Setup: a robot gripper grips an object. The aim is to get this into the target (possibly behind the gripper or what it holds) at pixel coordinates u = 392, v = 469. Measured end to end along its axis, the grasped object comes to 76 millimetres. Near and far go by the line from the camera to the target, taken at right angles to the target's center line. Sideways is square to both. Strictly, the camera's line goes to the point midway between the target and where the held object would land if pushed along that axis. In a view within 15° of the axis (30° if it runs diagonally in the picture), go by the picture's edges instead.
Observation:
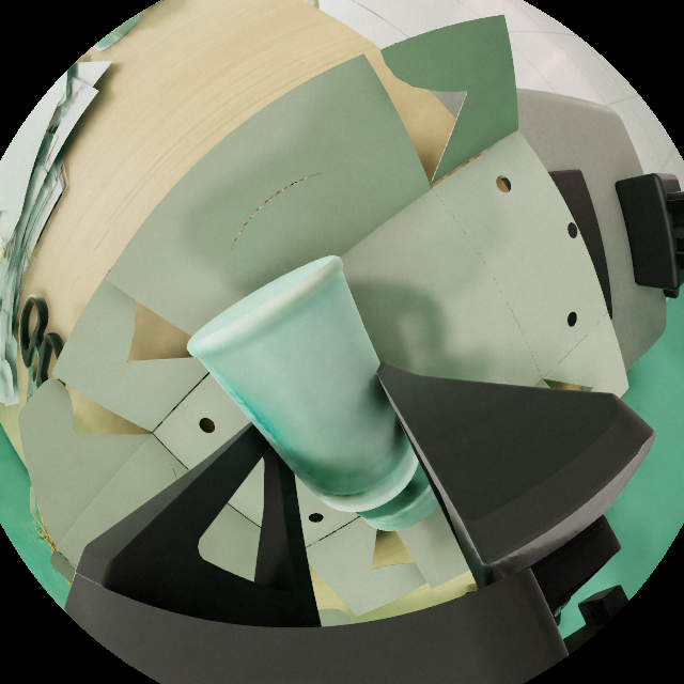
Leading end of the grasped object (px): (363, 461)
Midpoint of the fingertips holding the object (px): (327, 401)
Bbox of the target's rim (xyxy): [349, 428, 440, 516]
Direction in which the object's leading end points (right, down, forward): [0.43, 0.82, 0.38]
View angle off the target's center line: 51°
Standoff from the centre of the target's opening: 15.5 mm
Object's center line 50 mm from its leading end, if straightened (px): (278, 374)
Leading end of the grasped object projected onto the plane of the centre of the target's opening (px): (384, 481)
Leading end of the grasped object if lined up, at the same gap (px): (371, 449)
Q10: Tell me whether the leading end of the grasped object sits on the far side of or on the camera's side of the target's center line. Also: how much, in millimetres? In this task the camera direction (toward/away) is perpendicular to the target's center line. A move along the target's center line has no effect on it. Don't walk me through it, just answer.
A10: Camera's side, 2.4 mm
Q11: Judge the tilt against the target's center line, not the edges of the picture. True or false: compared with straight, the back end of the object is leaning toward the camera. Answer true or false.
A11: true
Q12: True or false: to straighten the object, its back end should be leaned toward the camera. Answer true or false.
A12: false
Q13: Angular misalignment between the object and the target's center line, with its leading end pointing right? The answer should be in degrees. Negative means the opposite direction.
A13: -9
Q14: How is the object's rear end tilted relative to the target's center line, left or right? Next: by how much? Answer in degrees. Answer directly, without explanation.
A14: Right, 9°
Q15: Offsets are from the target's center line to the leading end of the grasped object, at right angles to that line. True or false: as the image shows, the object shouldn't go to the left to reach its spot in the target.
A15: True
